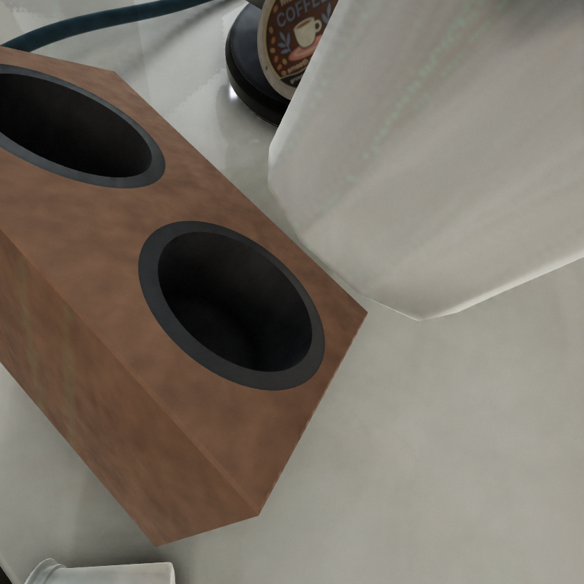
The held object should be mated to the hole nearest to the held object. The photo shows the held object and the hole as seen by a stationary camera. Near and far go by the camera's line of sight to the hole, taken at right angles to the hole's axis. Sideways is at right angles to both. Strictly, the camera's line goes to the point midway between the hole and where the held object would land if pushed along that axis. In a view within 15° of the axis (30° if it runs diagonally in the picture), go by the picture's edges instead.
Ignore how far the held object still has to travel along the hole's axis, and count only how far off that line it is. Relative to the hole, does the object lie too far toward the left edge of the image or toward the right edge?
It lies too far toward the right edge.
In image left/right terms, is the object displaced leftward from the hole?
No
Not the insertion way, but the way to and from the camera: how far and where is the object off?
12.3 mm too close to the camera
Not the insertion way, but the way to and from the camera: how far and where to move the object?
12.3 mm farther from the camera
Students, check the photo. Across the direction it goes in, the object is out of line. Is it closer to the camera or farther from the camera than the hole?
Closer
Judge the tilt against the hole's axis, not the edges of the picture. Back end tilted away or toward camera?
toward
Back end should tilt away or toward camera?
away
